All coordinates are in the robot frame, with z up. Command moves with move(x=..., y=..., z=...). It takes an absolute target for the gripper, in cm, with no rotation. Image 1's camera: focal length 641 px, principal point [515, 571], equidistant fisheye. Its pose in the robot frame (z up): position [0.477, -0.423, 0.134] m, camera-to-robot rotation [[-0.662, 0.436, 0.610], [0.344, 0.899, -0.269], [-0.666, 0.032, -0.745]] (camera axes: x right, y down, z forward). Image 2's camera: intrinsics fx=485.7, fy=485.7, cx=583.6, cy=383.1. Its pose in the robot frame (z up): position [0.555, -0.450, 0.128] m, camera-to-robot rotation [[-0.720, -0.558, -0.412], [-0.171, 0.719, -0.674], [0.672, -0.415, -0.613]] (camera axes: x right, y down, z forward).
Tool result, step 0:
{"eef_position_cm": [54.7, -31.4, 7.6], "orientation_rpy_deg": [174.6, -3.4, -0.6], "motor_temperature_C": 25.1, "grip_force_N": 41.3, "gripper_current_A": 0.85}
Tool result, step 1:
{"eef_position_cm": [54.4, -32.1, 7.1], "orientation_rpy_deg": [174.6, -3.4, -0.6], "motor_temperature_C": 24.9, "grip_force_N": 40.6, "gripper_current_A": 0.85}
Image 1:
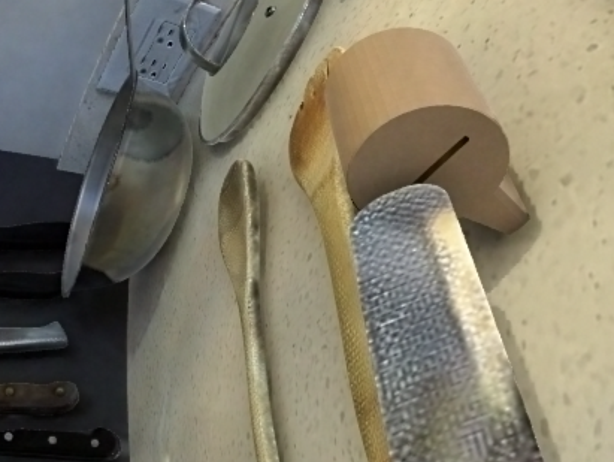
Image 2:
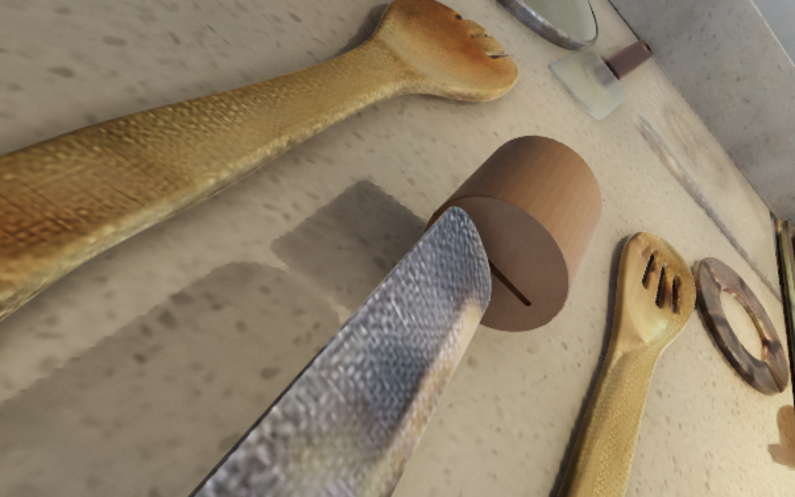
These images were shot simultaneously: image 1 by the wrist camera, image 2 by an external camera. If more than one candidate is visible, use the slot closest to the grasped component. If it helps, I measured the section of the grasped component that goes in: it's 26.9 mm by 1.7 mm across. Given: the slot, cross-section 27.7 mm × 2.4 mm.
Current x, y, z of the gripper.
[54.4, -32.1, 7.1]
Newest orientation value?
[174.6, -3.4, -0.6]
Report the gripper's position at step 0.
[54.7, -31.4, 7.6]
